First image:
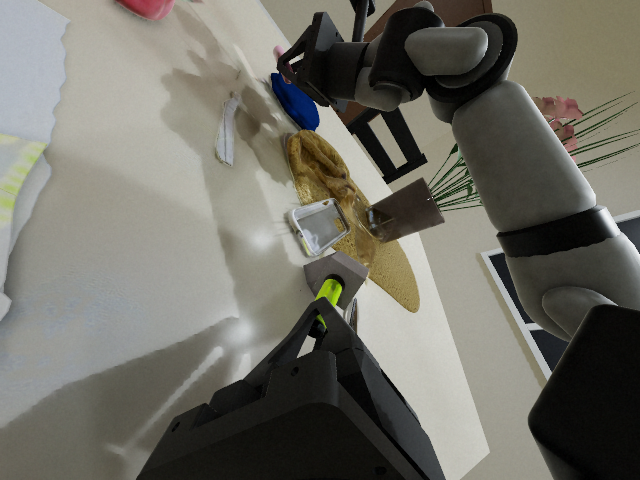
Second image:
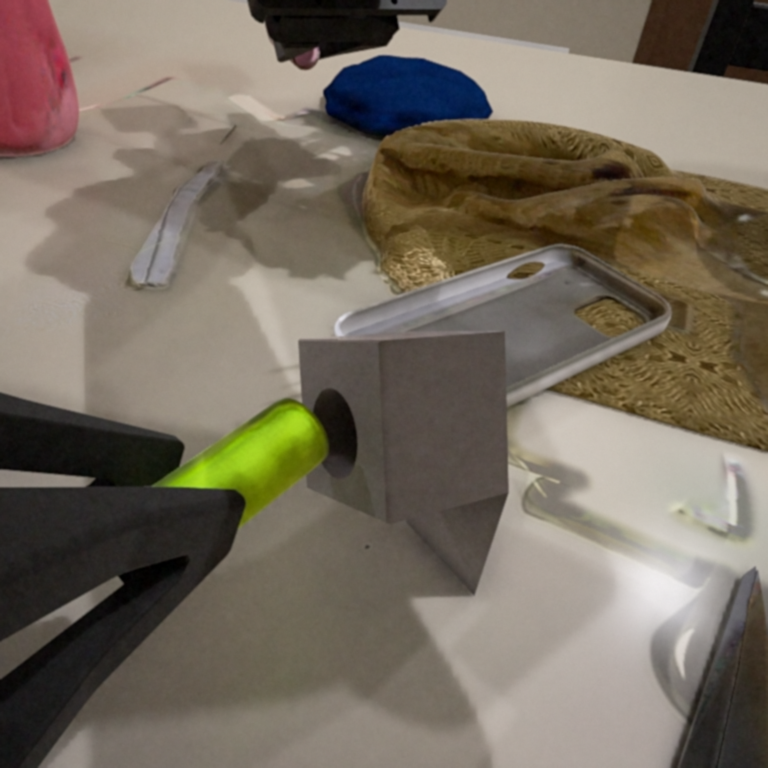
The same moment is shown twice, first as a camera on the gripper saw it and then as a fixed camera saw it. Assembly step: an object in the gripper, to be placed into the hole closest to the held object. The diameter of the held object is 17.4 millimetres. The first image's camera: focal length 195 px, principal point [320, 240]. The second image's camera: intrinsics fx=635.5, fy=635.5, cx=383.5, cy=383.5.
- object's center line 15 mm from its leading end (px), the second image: [254, 464]
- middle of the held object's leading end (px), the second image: [305, 427]
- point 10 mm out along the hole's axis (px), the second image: [295, 439]
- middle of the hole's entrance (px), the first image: [333, 284]
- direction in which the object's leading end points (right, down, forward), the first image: [0.38, -0.52, 0.76]
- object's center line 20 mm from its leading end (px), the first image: [325, 302]
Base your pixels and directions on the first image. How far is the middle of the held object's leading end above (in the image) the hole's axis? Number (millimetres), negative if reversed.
2.2
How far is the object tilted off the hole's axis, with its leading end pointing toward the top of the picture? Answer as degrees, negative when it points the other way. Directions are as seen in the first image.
25
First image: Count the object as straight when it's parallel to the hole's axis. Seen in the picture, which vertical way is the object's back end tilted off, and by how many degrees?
Down, 25°
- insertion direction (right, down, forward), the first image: [0.33, -0.12, 0.94]
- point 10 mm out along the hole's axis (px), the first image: [331, 288]
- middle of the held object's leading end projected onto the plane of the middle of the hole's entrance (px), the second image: [333, 423]
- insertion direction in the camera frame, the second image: [0.83, -0.10, 0.55]
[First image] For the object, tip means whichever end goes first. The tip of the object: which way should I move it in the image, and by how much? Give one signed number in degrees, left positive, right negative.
5°
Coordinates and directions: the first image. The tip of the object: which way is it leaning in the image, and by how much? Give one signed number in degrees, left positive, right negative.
-5°
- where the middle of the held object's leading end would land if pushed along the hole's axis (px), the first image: [335, 282]
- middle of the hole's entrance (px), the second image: [333, 433]
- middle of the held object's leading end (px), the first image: [333, 285]
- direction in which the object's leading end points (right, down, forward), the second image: [0.66, -0.50, 0.56]
